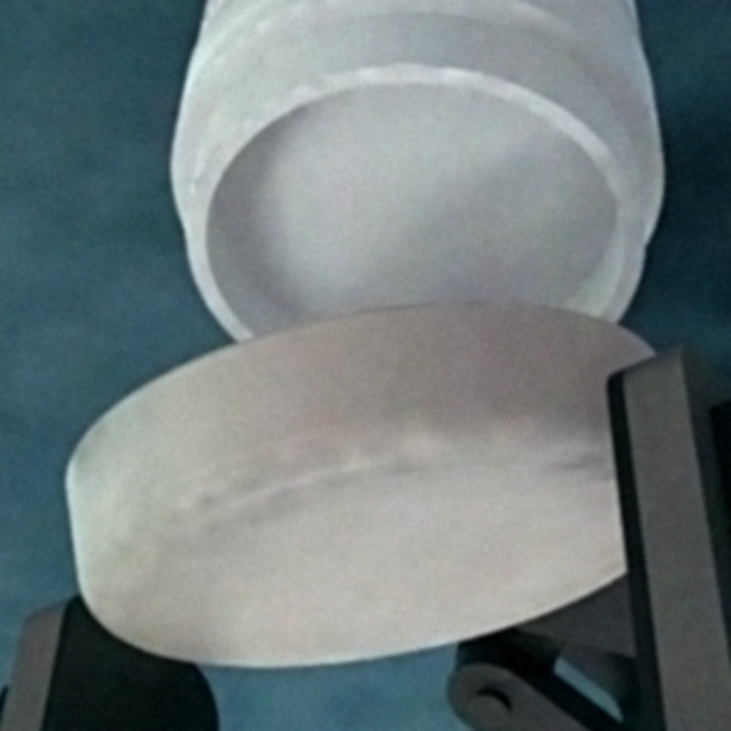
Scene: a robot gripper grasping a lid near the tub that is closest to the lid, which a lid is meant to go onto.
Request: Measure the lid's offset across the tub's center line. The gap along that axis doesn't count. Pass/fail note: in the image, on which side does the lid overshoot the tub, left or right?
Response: Left
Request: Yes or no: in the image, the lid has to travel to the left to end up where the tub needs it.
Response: No
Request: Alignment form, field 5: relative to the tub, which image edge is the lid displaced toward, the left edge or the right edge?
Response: Left edge
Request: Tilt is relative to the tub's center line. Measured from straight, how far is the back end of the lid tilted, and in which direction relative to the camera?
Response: 20°, away from the camera
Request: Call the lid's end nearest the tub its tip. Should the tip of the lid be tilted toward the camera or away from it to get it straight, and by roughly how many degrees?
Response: Away from the camera, 20°
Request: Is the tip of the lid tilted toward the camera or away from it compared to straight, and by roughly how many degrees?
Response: Toward the camera, 20°
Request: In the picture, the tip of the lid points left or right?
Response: left
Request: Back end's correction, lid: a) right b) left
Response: b
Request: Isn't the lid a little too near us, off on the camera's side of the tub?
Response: No
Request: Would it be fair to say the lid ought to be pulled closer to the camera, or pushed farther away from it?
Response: pulled
